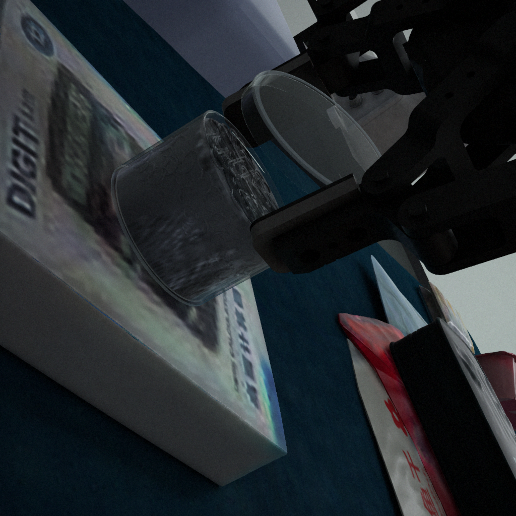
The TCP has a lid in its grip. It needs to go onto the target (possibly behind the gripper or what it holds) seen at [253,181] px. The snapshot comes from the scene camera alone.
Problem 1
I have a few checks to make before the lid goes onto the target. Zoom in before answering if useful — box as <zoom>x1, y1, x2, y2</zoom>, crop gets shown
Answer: <zoom>150, 40, 430, 320</zoom>
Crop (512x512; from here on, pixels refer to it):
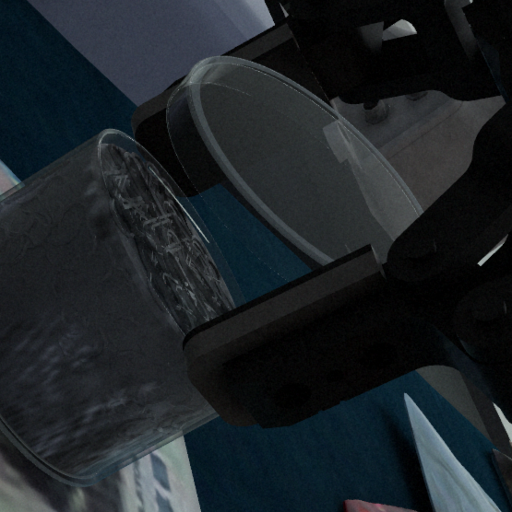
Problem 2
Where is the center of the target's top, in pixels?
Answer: (188, 259)
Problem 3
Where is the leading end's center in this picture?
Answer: (296, 197)
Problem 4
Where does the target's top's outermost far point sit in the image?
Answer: (218, 241)
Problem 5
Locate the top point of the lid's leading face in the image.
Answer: (185, 83)
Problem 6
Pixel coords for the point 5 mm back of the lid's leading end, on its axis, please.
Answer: (313, 178)
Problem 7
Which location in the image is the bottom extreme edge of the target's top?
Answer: (264, 391)
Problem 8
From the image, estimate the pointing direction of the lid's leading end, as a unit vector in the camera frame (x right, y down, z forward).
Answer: [-0.59, 0.61, 0.53]
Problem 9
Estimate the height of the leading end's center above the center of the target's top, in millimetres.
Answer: 24 mm
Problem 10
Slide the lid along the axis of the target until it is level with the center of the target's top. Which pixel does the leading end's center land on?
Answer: (188, 259)
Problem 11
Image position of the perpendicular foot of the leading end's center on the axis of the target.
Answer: (295, 197)
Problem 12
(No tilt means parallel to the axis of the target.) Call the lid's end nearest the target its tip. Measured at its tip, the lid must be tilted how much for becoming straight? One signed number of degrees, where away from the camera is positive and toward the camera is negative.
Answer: -15°
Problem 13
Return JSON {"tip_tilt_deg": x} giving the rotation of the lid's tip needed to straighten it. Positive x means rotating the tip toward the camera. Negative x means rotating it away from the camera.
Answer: {"tip_tilt_deg": 15}
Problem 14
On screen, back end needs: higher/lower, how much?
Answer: Lower, 16°
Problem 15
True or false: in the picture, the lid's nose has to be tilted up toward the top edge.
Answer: True
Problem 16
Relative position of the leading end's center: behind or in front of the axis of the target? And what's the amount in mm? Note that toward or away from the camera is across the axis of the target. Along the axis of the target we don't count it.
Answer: 0 mm
